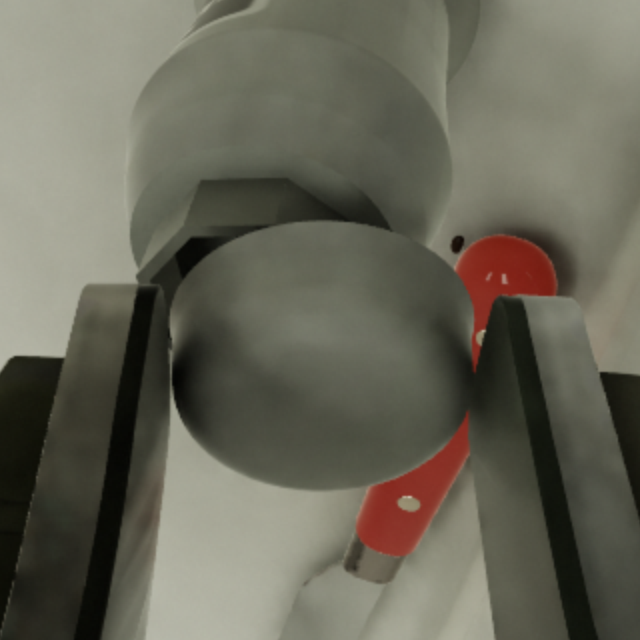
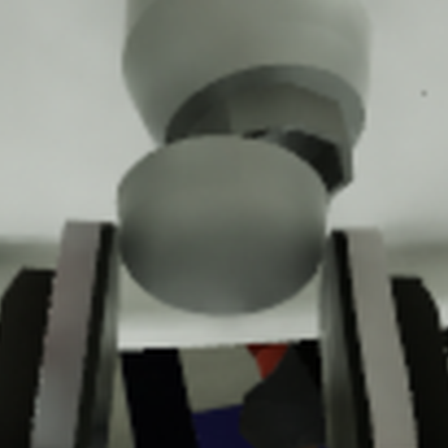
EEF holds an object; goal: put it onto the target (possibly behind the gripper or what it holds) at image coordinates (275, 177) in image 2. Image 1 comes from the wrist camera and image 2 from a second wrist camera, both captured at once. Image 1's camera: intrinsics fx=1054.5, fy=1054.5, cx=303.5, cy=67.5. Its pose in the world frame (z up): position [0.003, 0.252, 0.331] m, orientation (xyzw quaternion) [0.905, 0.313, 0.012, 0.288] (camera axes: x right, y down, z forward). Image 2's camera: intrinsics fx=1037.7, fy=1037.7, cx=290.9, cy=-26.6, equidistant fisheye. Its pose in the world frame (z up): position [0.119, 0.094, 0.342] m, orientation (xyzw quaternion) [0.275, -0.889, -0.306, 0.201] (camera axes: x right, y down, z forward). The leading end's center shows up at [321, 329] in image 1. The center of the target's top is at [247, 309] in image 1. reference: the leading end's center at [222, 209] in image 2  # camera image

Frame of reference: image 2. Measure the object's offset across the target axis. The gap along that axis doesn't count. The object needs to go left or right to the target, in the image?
Right

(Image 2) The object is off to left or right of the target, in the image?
Left

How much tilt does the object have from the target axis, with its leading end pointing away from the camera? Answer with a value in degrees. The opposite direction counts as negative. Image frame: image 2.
5.8

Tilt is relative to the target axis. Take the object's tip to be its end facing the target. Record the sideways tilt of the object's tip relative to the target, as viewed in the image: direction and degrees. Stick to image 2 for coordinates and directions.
Right, 8.4°

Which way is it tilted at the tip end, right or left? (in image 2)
right

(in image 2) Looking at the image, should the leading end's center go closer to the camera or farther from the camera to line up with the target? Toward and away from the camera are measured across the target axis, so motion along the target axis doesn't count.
closer
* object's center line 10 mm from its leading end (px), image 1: [323, 417]
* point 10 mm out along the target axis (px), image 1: [226, 385]
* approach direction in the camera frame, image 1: [0.16, -0.53, 0.83]
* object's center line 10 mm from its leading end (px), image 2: [221, 266]
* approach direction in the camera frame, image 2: [-0.19, -0.65, 0.73]
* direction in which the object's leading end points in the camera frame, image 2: [-0.04, -0.60, 0.80]
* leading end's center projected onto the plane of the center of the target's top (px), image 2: [219, 191]
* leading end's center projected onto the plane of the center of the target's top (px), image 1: [326, 306]

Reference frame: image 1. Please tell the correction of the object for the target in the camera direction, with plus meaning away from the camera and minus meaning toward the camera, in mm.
+3 mm

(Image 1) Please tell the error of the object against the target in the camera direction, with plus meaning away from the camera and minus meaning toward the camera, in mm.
-3 mm

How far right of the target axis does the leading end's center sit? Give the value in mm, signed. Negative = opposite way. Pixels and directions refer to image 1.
8
